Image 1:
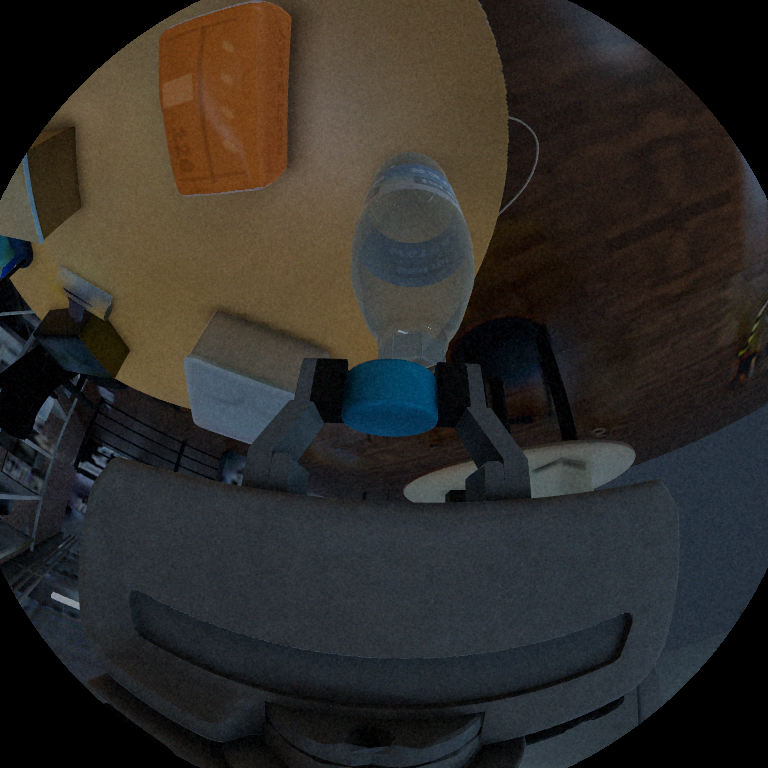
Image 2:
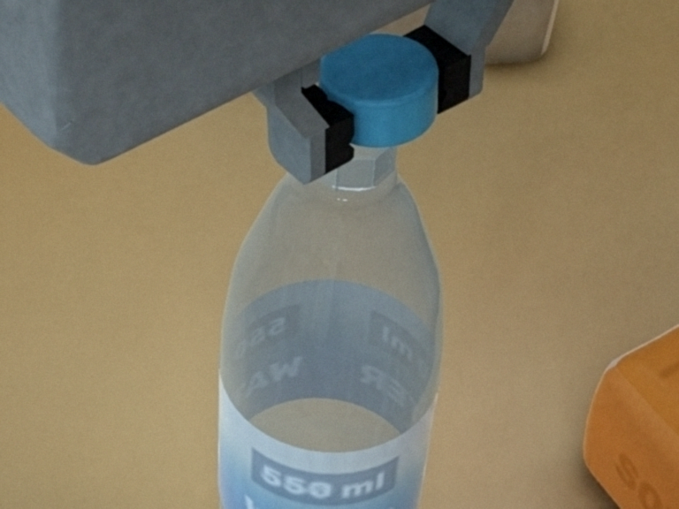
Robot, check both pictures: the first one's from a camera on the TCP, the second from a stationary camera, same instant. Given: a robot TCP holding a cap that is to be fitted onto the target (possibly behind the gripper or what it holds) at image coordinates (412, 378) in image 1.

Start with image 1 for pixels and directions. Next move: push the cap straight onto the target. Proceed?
Not yet. Swing the cap's rear end 6.5 degrees toward the viewer, pivoting on its leading end. Move the cap 7.4 mm to the right and 2.3 mm away from the viewer. Then push it straight on.
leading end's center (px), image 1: (391, 381)
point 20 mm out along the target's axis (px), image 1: (412, 430)
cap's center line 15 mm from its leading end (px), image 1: (389, 423)
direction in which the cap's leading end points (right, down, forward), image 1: [0.05, -0.89, 0.46]
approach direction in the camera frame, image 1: [0.06, -0.83, 0.56]
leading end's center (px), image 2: (378, 112)
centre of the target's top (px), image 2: (350, 128)
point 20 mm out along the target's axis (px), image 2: (355, 70)
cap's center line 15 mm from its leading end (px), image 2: (377, 66)
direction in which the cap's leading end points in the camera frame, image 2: [0.02, 0.73, 0.68]
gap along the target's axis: 3.2 mm
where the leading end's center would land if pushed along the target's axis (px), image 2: (377, 121)
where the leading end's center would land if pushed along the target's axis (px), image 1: (391, 373)
